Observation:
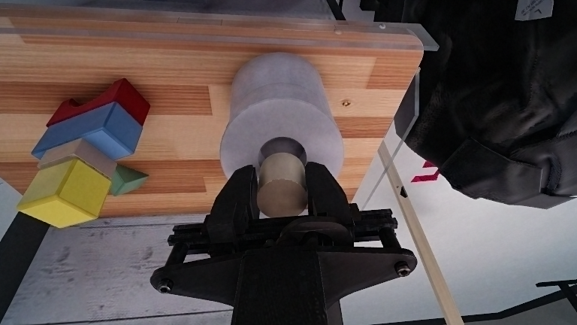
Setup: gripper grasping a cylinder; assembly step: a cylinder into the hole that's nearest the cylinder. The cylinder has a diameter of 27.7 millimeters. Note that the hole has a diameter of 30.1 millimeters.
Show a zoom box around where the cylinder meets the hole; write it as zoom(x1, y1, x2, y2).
zoom(230, 120, 330, 220)
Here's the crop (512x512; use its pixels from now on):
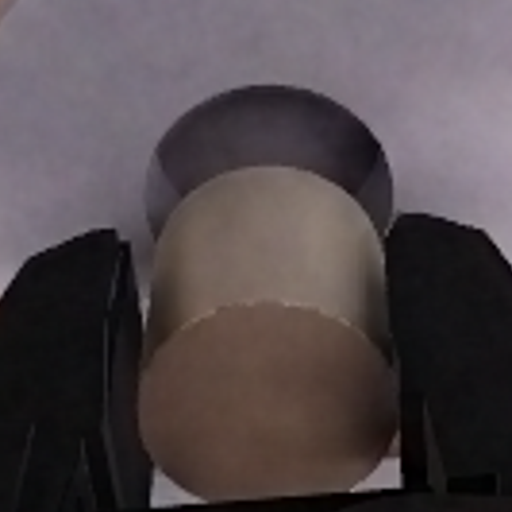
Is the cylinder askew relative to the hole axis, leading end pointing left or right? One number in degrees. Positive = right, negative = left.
0.6
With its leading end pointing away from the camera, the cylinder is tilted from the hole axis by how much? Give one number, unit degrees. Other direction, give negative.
0.7
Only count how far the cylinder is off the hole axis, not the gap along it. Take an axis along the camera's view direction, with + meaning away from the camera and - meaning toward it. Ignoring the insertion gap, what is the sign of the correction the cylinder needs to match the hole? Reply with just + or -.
-
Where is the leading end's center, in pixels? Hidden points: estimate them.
[269, 265]
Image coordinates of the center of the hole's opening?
[268, 199]
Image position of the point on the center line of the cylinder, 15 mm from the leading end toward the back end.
[268, 334]
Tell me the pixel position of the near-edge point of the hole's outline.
[267, 84]
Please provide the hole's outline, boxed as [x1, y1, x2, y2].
[143, 84, 393, 304]
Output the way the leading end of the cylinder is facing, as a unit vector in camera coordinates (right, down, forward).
[-0.02, -0.49, 0.87]
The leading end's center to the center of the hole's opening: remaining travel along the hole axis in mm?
2.0 mm
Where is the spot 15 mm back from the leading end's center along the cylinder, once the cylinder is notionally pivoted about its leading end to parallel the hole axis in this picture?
[270, 336]
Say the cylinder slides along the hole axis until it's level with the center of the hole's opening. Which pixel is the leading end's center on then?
[269, 256]
